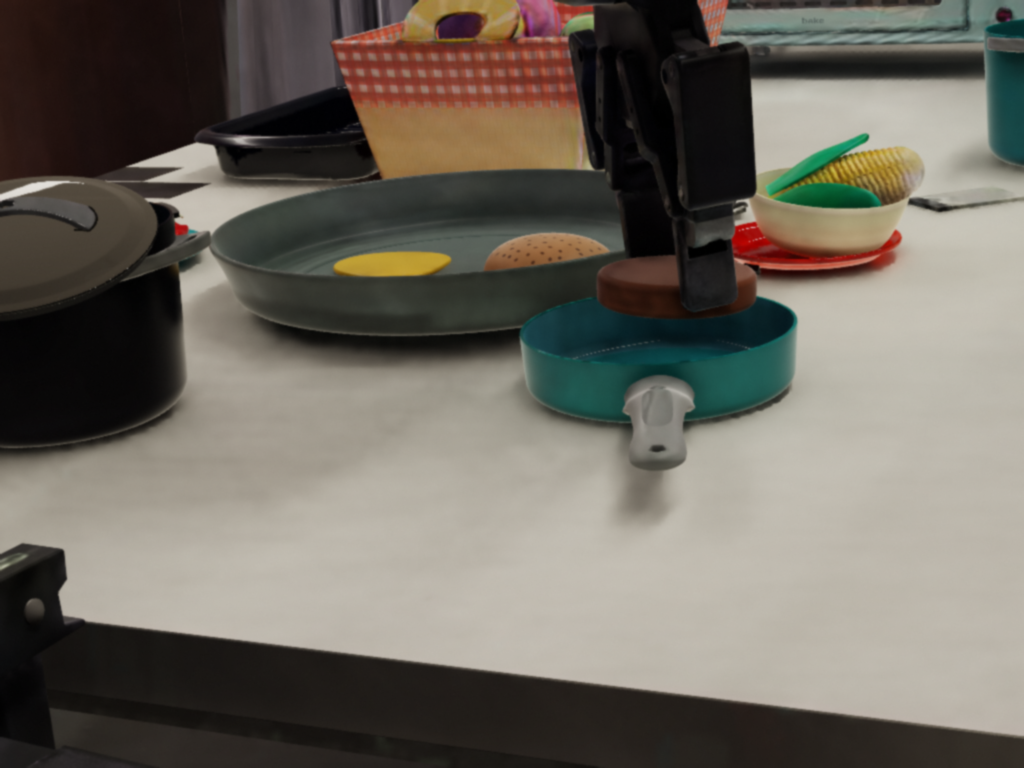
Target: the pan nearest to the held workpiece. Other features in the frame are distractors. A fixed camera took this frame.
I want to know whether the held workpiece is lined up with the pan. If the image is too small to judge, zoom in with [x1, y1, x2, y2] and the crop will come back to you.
[270, 50, 900, 680]
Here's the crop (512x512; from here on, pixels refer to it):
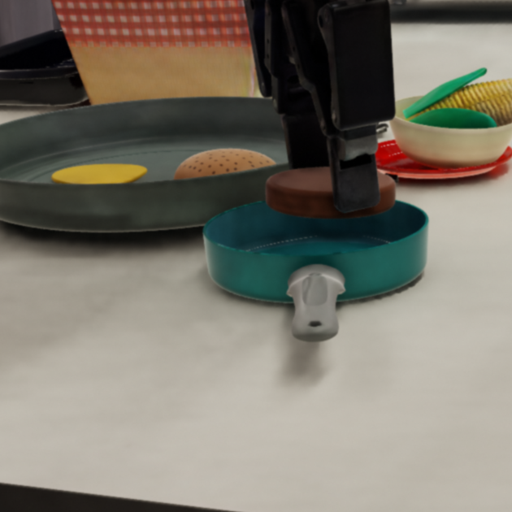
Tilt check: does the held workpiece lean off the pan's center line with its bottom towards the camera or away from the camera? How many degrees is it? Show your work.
Bottom at (329, 205)
10 mm back along its center line: (330, 185)
If it were straight, that would be at (329, 185)
The difference has a component of 0.2 px away from the camera
At about 0.49 px/mm, that's 0.2 / 0.49 = 0.4 mm
Its rear end leans asin(0.4 / 10) = 2° that way, so its bottom points towards the camera
Answer: 2° towards
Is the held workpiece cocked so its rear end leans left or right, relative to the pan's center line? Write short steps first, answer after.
Bottom at (329, 205)
10 mm back along its center line: (330, 185)
If it were straight, that would be at (329, 185)
The difference has a component of 1.2 px right
At about 2.0 px/mm, that's 1.2 / 2.0 = 0.6 mm
Its rear end leans asin(0.6 / 10) = 3° that way, so its bottom points left
Answer: right
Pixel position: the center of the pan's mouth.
(315, 223)
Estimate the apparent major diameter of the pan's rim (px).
220
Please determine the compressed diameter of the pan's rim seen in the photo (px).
58
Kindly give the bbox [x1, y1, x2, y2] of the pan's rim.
[206, 195, 425, 254]
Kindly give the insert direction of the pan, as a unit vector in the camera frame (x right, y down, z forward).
[0.07, 0.95, 0.29]
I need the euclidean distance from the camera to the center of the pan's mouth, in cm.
78.1 cm
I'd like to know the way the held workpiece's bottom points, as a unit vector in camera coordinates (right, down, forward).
[0.01, 0.96, 0.26]
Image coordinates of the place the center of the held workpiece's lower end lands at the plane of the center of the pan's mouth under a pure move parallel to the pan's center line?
(330, 221)
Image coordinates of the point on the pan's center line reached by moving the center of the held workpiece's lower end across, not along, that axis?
(314, 206)
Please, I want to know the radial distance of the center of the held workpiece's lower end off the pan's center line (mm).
8.1
